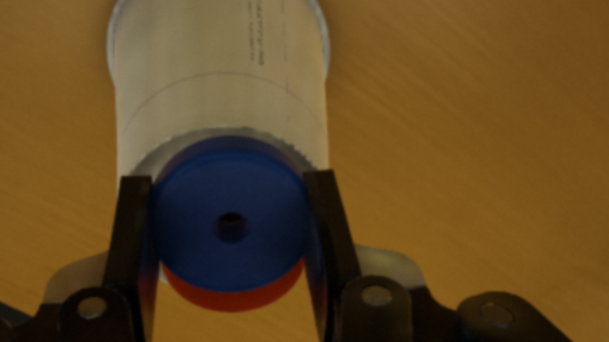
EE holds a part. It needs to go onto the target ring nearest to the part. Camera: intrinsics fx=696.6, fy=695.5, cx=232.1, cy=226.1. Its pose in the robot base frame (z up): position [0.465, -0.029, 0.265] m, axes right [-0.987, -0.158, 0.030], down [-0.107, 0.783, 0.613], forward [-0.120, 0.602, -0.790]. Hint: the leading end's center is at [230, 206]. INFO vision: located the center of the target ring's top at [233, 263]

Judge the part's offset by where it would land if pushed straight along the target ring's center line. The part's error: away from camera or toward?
Toward the camera.
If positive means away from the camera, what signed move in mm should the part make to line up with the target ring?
+21.5 mm
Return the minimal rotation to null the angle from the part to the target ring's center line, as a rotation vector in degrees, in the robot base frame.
[-6, -1, 0]
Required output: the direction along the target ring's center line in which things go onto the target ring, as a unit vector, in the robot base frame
[0.00, 0.00, -1.00]
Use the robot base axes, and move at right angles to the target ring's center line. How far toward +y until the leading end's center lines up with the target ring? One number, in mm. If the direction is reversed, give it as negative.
21.0
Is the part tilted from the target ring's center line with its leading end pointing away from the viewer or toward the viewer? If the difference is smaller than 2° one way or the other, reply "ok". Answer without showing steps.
Away
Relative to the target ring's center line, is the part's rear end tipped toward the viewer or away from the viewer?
Toward
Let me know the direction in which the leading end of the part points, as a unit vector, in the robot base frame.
[-0.01, 0.10, -0.99]
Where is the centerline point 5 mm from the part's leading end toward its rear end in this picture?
[230, 217]
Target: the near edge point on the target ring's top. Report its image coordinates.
[230, 205]
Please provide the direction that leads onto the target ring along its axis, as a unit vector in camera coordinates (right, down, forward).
[-0.03, -0.61, 0.79]
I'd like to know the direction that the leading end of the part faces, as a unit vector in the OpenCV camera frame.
[-0.03, -0.53, 0.85]
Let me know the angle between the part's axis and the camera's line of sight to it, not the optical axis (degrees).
30°
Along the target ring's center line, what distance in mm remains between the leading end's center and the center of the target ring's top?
4.2 mm
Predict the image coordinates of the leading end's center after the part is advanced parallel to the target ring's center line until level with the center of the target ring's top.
[229, 195]
